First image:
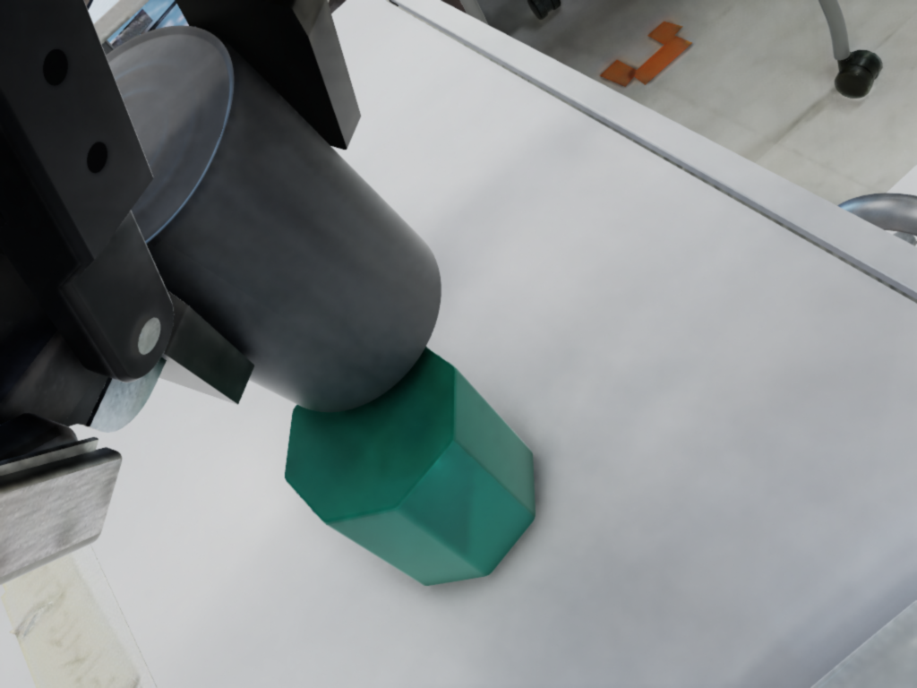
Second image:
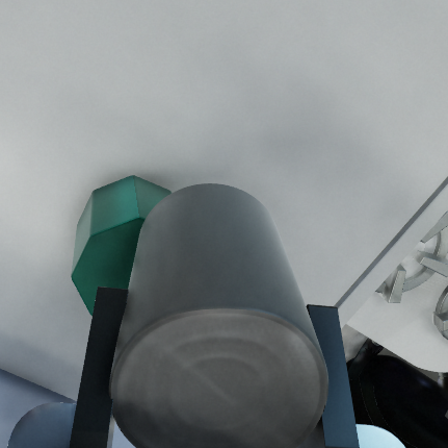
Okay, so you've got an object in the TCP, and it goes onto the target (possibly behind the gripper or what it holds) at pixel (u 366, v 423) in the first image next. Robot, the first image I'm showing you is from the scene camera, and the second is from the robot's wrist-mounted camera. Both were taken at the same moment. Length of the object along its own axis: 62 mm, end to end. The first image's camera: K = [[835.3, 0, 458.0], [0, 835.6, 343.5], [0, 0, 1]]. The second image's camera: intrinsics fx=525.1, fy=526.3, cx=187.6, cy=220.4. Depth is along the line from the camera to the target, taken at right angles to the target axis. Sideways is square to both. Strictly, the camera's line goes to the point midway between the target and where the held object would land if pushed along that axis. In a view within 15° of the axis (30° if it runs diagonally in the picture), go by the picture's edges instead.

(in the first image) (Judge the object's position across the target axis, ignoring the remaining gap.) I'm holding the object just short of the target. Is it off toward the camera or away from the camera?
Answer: It's off away from the camera.
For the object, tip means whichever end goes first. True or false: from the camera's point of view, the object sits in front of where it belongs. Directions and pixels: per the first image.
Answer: False
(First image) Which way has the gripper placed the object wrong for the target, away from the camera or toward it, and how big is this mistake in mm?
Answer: Away from the camera, 20 mm.
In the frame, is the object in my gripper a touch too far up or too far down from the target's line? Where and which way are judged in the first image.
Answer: up
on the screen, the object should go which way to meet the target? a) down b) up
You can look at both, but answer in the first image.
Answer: a
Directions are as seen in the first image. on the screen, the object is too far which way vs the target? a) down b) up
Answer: b
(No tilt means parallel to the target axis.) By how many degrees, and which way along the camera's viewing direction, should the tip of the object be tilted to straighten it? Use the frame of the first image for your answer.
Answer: 6° toward the camera
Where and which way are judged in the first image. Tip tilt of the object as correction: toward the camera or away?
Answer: As correction, the tip should be tilted 6° toward the camera.
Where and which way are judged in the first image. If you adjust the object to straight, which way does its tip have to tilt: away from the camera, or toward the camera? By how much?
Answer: Toward the camera, 6 degrees
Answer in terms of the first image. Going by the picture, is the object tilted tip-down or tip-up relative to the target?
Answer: tip-up
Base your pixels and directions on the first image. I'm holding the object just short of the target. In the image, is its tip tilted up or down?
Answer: Up
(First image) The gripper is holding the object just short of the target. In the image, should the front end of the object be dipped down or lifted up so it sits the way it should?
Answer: down
